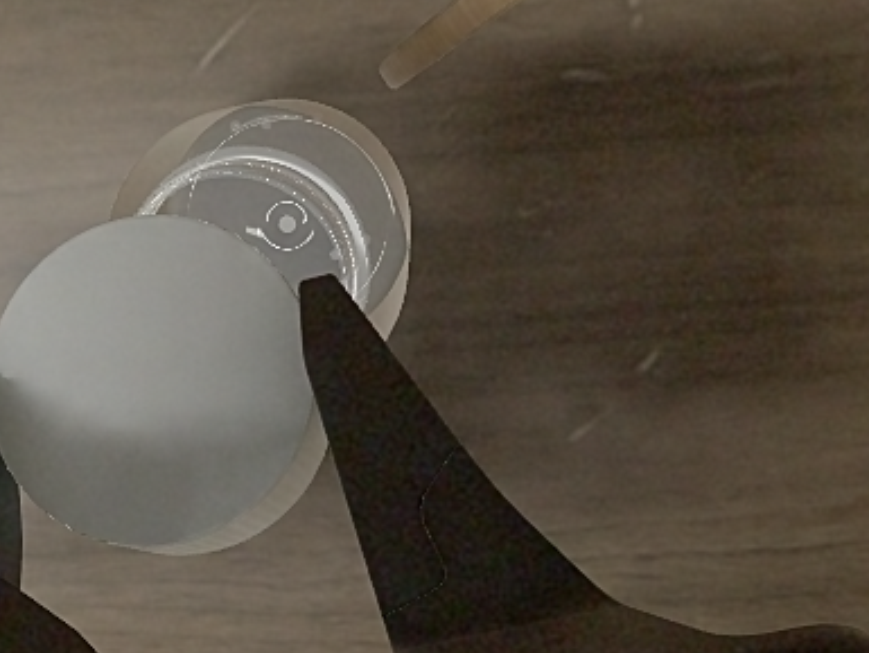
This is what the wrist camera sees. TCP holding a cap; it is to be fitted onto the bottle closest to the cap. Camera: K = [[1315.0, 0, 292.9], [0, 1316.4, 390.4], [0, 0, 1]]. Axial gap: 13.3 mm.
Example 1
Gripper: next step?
Tilt the cap's rear end 3 degrees right and 23 degrees toward the bottom of the picture, pivoting on its leading end. Shift the cap 4 mm right and 12 mm toward the top of the picture. Then guide it straight on.

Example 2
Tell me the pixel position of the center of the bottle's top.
(231, 289)

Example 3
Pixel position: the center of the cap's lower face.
(183, 401)

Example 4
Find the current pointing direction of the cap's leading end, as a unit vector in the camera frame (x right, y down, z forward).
[0.13, 0.16, 0.98]

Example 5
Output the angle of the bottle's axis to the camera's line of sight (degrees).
12

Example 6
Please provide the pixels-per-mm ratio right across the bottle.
7.8

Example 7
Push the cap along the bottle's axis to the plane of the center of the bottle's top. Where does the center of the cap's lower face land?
(200, 376)

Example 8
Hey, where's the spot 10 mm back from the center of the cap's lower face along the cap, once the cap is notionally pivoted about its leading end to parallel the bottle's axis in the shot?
(168, 423)

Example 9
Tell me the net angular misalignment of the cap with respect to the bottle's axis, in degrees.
23
